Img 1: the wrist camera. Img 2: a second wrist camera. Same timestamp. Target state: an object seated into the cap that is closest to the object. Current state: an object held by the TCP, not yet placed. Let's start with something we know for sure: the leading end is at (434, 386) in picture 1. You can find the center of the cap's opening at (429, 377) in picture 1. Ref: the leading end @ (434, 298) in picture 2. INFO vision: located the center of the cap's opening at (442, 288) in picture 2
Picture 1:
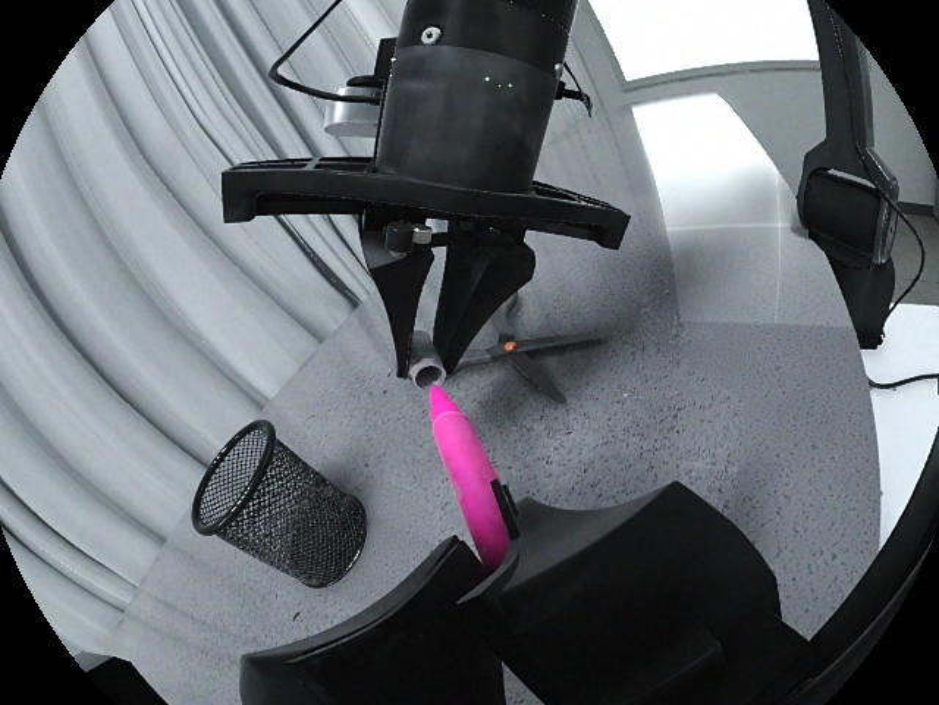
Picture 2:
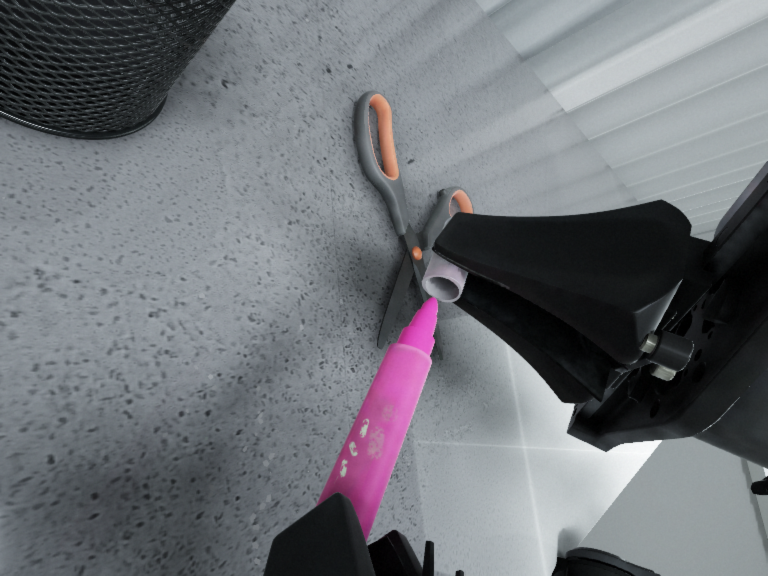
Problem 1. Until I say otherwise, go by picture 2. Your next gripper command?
It's lined up and straight, so slide it straight in.
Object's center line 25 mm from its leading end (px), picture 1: (450, 425)
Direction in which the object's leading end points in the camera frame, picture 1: [-0.32, -0.52, 0.79]
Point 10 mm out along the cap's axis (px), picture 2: (434, 309)
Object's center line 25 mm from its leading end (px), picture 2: (410, 356)
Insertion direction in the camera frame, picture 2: [0.35, -0.74, 0.57]
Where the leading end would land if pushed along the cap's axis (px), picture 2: (437, 289)
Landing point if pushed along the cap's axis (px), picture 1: (432, 381)
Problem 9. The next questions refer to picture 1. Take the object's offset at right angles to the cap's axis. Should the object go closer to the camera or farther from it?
Closer
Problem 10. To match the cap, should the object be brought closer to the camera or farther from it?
Closer
